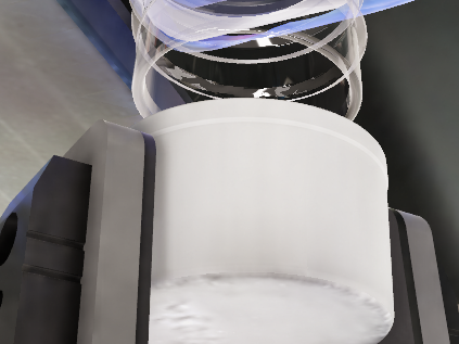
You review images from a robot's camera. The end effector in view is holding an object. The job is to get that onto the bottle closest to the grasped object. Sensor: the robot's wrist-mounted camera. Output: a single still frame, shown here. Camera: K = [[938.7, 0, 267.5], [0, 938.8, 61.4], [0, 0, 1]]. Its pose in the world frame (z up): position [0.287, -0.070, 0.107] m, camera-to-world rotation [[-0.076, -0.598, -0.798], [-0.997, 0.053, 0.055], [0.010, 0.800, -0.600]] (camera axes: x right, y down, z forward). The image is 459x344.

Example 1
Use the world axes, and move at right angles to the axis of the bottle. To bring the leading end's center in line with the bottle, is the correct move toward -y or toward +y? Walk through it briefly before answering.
Move to the right ≈ 0.2 mm, along [-0.10, -1.00, 0.00]
Move further from the camera ≈ -5.9 mm, along [-1.00, 0.10, 0.00]
y: 0.2 × -1.0 + -5.9 × 0.1 = -0.8 mm
Final answer: -y
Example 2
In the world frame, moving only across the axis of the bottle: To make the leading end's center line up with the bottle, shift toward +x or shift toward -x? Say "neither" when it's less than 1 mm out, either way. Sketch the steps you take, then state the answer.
Move to the right ≈ 0.2 mm, along [-0.10, -1.00, 0.00]
Move further from the camera ≈ -5.9 mm, along [-1.00, 0.10, 0.00]
x: 0.2 × -0.1 + -5.9 × -1.0 = 5.9 mm
Final answer: +x
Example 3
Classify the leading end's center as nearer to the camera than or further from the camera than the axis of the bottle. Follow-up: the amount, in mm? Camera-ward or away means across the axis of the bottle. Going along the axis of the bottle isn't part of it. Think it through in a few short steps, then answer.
Leading end at (245, 172), bottle at (246, 102)
Gap along the axis ≈ 8.3 mm
Pushed straight on, it lands at (245, 124)
Its miss has a component of 22.3 px further from the camera
Scale that way ≈ 3.76 px/mm
Offset = 22.3 / 3.76 = 5.9 mm
Final answer: 5.9 mm further
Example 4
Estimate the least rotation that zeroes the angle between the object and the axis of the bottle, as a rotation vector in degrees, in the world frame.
[0, 2, 0]
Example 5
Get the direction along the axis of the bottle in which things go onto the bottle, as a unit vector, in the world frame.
[0.00, 0.00, -1.00]
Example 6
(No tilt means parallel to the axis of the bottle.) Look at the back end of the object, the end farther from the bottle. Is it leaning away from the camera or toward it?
Away
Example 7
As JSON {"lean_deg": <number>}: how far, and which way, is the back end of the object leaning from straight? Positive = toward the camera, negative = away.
{"lean_deg": -2}
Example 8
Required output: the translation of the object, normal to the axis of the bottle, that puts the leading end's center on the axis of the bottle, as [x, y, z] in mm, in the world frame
[5.9, -0.7, 0.0]
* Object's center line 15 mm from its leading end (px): (244, 270)
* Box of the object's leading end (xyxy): [103, 97, 386, 231]
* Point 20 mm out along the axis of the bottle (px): (246, 226)
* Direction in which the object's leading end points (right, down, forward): [-0.01, -0.82, 0.57]
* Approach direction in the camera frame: [-0.01, -0.80, 0.60]
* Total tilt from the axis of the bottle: 2°
